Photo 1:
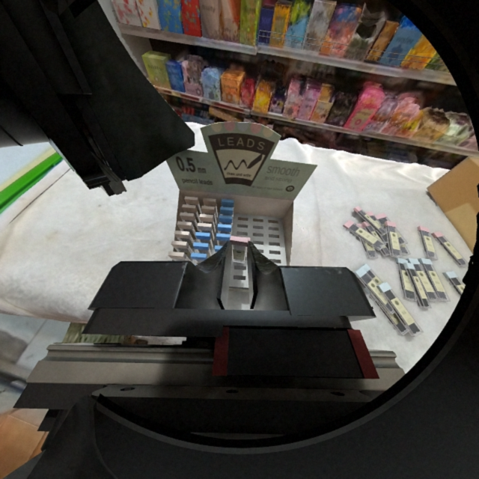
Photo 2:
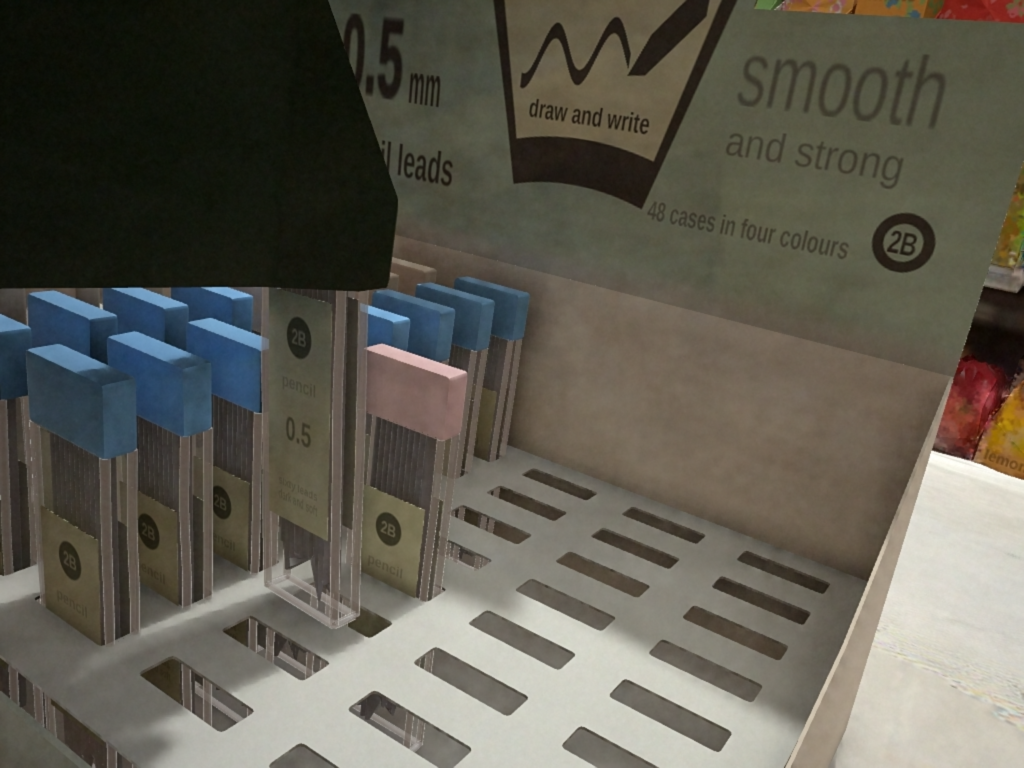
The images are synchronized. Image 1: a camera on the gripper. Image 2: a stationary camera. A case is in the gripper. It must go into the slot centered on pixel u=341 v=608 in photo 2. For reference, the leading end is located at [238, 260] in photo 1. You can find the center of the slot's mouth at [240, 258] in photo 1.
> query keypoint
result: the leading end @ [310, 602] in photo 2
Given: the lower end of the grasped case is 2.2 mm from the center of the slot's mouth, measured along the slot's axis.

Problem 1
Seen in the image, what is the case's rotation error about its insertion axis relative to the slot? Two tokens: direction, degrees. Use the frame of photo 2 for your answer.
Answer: clockwise 6
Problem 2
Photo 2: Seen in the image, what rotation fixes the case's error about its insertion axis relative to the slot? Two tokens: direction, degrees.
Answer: anticlockwise 6
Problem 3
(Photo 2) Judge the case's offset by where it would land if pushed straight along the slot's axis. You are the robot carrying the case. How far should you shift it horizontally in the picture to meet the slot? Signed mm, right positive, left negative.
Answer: +5 mm
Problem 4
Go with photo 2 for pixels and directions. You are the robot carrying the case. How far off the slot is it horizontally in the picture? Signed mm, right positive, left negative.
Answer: -5 mm
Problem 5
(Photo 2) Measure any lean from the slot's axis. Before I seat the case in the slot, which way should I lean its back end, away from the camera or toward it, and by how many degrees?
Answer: Toward the camera, by 3 degrees.
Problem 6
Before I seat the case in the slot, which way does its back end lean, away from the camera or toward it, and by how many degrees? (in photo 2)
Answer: Away from the camera, by 3 degrees.
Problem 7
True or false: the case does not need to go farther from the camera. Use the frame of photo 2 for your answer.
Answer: False
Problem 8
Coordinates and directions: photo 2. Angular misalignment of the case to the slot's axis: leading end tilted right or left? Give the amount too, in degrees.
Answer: Right, 3°
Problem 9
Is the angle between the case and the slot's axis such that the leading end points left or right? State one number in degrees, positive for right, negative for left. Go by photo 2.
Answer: +3
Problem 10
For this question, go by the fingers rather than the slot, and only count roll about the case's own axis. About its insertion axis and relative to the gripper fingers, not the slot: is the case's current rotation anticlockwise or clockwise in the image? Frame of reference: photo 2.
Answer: clockwise
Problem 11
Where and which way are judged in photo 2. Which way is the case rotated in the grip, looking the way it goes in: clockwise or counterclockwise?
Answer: clockwise
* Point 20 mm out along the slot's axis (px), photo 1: [241, 253]
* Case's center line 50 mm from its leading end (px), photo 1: [239, 247]
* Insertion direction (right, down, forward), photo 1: [-0.07, 0.43, 0.90]
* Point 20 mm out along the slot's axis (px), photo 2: [350, 498]
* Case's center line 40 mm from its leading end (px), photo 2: [313, 359]
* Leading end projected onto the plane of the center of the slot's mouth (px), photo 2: [309, 614]
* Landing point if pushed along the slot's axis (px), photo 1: [238, 261]
